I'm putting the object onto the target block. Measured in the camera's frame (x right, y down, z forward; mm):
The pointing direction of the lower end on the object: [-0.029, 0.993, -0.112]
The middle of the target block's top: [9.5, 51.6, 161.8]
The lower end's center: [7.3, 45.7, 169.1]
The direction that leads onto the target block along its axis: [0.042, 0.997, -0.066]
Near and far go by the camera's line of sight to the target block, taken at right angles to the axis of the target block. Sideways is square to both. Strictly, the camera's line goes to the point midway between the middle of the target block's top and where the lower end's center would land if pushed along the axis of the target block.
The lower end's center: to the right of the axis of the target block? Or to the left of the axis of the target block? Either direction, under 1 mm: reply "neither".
left
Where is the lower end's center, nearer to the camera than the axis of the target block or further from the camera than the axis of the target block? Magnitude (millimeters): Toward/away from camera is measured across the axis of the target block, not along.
6.9 mm further
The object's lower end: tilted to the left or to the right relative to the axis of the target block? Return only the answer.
left
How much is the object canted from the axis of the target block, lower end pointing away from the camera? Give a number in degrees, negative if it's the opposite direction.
-3
